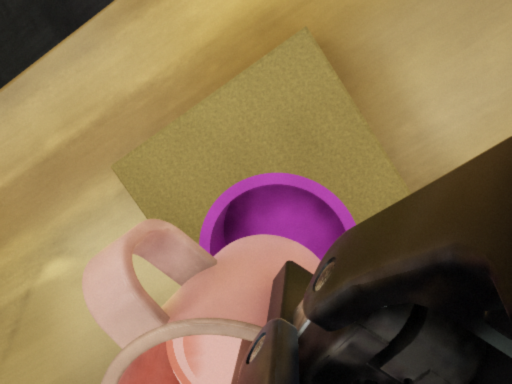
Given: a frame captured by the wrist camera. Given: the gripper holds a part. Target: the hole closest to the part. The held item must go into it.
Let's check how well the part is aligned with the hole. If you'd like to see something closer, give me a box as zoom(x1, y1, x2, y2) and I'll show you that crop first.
zoom(140, 114, 410, 384)
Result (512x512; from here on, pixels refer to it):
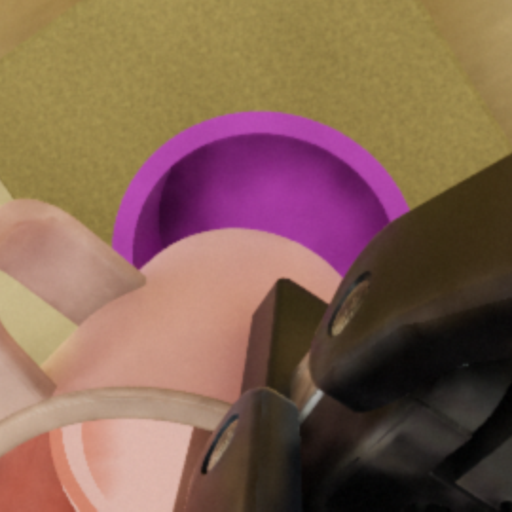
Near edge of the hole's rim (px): (298, 138)
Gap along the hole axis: 26.4 mm
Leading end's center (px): (244, 339)
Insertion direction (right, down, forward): [0.15, -0.22, 0.96]
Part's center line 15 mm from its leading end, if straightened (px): (234, 376)
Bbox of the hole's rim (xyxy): [133, 133, 397, 385]
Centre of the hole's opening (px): (262, 263)

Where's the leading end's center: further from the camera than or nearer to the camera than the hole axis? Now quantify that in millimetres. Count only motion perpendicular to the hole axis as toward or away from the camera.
Further, 5.6 mm

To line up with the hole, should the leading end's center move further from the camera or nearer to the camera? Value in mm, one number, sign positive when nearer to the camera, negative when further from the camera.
+5.6
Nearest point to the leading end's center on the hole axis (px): (247, 311)
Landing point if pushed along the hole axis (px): (259, 287)

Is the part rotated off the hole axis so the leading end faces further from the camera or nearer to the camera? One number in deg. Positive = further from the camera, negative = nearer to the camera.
-6

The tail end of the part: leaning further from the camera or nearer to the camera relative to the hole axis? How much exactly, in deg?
Further, 6 degrees
